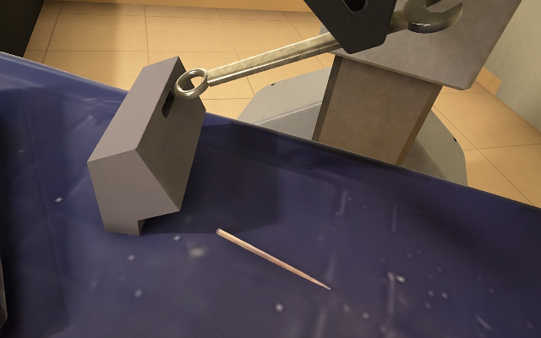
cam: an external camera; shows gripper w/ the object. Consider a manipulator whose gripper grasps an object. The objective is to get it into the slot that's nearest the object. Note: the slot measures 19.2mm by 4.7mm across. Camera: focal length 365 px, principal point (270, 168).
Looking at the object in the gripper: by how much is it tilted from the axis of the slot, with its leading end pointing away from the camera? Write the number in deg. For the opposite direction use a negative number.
+1
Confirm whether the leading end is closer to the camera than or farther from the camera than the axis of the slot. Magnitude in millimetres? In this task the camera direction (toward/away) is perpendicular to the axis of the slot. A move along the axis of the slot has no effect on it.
Farther, 7.3 mm
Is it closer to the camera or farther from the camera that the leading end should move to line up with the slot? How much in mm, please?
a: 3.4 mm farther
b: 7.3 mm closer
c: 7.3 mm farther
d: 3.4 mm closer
b
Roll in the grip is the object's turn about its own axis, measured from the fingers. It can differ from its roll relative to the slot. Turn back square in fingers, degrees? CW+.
+13°
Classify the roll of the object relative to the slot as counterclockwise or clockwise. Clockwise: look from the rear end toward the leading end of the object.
Counterclockwise
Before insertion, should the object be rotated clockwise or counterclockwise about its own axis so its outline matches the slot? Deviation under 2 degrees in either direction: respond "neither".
Clockwise
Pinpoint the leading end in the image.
(174, 88)
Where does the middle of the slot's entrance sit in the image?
(168, 103)
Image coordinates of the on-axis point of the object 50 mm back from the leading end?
(277, 57)
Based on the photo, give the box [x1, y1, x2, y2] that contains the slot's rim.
[161, 90, 174, 118]
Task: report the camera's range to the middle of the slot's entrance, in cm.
17.3 cm
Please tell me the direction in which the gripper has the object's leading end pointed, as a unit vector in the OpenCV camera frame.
[-0.95, 0.22, 0.23]
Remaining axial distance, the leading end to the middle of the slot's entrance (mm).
2.3 mm
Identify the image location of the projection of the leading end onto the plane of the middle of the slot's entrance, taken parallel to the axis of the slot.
(170, 90)
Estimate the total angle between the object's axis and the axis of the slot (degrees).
1 degree
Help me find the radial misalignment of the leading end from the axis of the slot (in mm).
9.2 mm
